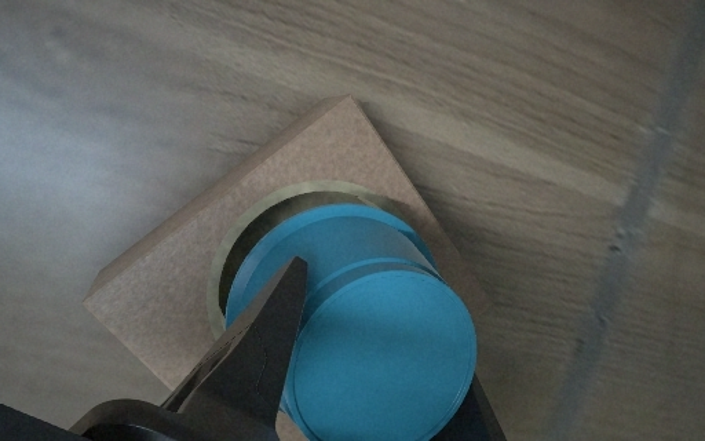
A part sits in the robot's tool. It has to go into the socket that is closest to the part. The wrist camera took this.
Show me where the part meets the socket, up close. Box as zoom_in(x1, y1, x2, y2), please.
zoom_in(140, 100, 480, 440)
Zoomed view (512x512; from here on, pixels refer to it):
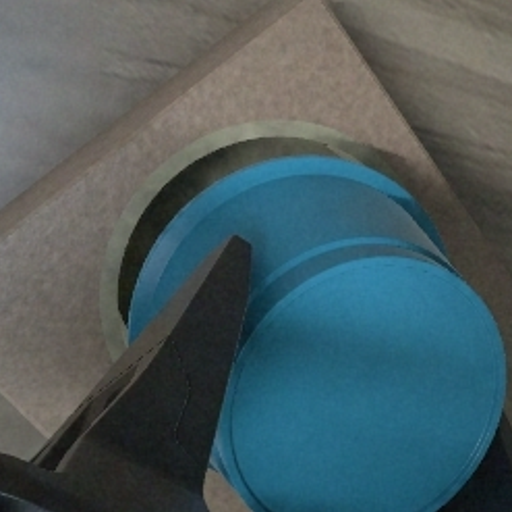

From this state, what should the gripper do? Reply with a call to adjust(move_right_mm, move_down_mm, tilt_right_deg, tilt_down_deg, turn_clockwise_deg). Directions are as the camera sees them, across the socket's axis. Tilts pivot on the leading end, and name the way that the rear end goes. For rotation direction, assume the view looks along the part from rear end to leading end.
adjust(1.0, 1.0, -2, -1, 0)

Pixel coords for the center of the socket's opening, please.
[274, 288]

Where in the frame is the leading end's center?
[298, 320]

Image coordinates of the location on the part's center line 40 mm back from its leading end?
[367, 399]

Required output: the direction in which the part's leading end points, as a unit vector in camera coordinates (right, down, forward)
[-0.33, -0.19, 0.92]

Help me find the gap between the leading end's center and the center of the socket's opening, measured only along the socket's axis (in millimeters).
26.3 mm

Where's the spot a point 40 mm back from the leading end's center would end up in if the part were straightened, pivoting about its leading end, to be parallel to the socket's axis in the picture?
[360, 397]

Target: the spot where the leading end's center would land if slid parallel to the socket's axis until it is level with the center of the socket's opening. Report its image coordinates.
[270, 285]

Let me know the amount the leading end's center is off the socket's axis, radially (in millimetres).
1.5 mm
